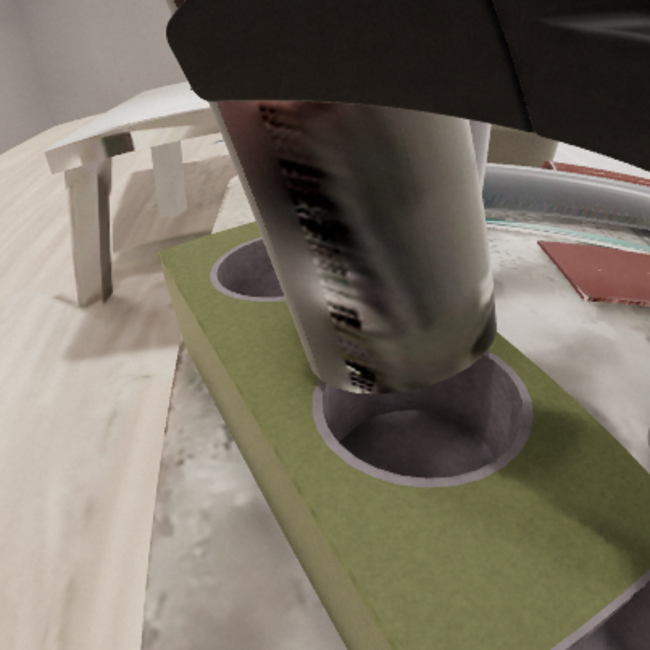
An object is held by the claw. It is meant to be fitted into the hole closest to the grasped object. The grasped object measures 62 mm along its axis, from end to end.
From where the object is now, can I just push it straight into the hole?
Not yet. Swing the object's upper end 13° to the right and 2° nearer to the camera, pivoting on its bottom. Shift the object 5.1 mm to the right and 7.8 mm nearer to the camera. Then slide it straight in.
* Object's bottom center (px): (401, 332)
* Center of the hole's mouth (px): (424, 397)
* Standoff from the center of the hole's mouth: 7.7 mm
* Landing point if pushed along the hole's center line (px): (399, 366)
